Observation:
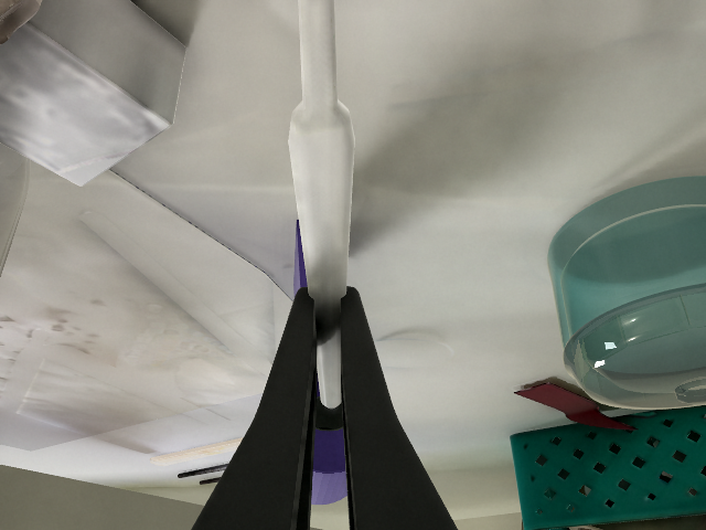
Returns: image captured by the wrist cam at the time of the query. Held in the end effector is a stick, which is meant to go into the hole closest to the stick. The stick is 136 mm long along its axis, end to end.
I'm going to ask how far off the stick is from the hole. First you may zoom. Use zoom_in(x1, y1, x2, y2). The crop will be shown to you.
zoom_in(290, 340, 410, 460)
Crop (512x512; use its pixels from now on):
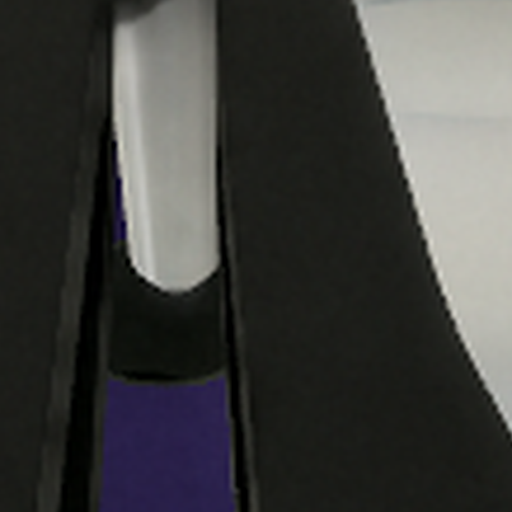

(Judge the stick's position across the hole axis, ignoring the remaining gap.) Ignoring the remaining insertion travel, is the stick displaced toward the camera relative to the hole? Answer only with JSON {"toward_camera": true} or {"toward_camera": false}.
{"toward_camera": true}

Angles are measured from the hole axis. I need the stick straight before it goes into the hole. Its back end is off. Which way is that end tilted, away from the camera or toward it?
Away from the camera.

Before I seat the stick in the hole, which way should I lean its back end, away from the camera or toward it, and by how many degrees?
Toward the camera, by 6 degrees.
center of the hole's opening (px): (164, 310)
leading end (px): (177, 274)
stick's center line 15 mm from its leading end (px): (173, 158)
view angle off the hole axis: 18°
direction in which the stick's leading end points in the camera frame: [-0.01, 0.62, 0.79]
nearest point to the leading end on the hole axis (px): (178, 247)
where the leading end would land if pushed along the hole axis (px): (163, 336)
